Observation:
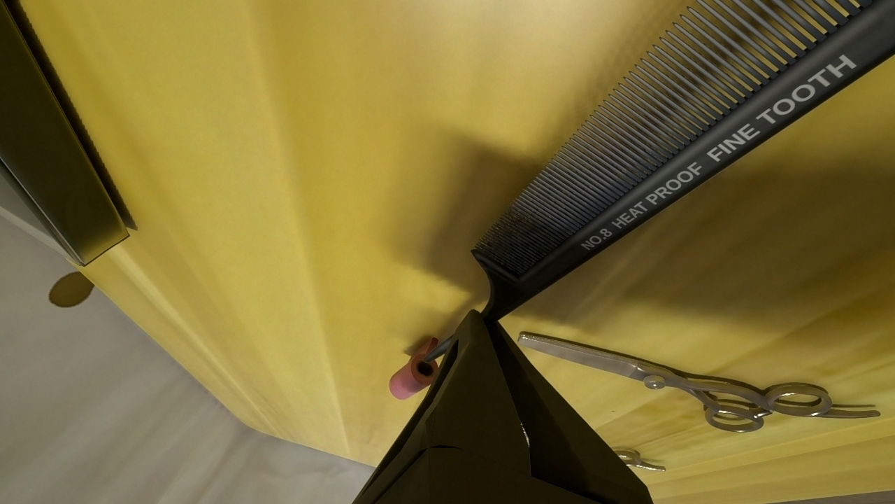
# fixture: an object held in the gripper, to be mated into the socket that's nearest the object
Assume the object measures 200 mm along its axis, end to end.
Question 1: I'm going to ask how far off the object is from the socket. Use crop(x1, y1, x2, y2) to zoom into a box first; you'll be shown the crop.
crop(390, 310, 490, 410)
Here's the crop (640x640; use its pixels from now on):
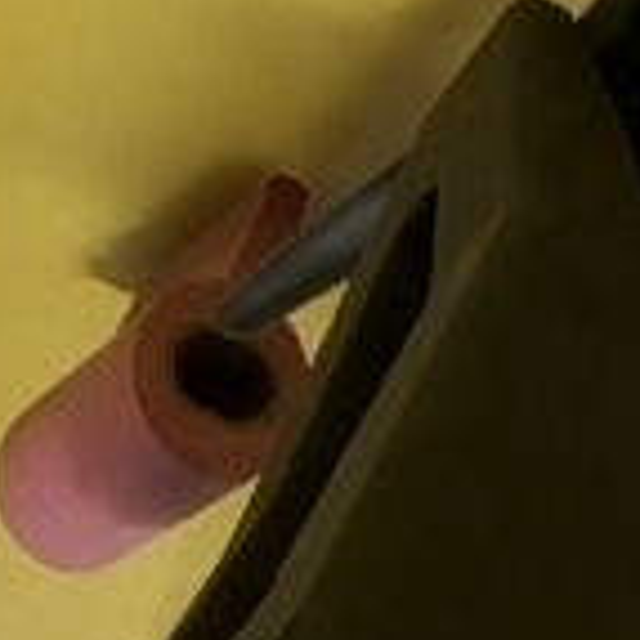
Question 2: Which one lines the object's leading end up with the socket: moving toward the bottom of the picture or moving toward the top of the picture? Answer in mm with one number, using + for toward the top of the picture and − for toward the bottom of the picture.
-2.7
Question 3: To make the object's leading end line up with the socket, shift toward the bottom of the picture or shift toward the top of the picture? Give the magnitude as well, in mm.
2.7 mm down
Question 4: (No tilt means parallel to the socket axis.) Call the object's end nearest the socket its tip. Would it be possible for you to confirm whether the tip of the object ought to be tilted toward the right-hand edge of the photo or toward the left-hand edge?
It ought to be tilted toward the left-hand edge.
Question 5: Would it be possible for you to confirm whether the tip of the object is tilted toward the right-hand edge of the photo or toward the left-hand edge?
It is tilted toward the right-hand edge.
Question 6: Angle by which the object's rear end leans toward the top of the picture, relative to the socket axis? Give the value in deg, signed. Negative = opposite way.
-4
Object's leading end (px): (231, 323)
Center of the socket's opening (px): (223, 376)
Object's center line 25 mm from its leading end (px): (346, 246)
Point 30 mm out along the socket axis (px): (376, 267)
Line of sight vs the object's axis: 26°
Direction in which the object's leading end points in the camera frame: [-0.42, 0.50, 0.76]
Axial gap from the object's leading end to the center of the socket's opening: 5.8 mm
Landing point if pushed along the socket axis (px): (205, 343)
